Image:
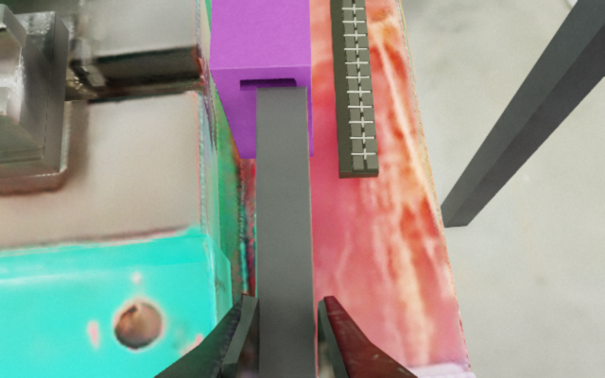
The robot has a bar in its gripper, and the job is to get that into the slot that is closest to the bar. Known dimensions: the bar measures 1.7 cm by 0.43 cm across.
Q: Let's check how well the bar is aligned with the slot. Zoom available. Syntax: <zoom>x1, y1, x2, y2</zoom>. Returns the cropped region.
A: <zoom>130, 50, 390, 310</zoom>
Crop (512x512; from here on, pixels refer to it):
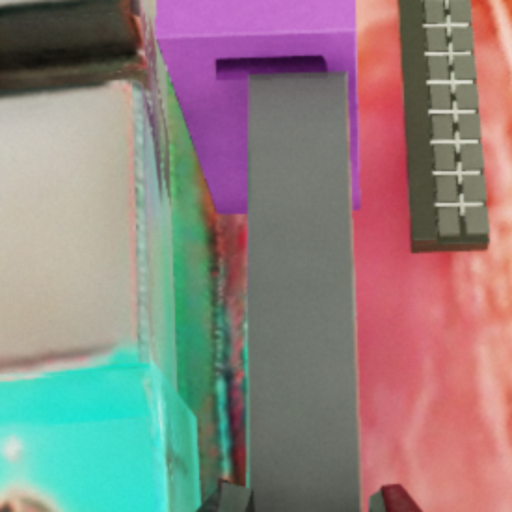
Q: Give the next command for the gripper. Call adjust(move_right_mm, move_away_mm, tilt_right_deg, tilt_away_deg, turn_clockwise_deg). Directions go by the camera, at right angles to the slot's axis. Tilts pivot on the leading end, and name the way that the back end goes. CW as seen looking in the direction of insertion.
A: adjust(-4.8, -1.4, 0, 1, -1)
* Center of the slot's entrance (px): [269, 67]
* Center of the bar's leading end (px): [297, 75]
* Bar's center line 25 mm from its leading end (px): [300, 208]
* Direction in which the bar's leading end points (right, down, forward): [-0.03, -0.93, 0.36]
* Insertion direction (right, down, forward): [-0.02, -0.94, 0.35]
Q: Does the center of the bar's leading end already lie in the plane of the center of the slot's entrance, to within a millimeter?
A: Yes
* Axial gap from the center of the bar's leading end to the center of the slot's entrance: 1 mm
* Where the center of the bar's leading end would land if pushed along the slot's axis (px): [297, 72]
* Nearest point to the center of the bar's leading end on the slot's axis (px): [269, 70]
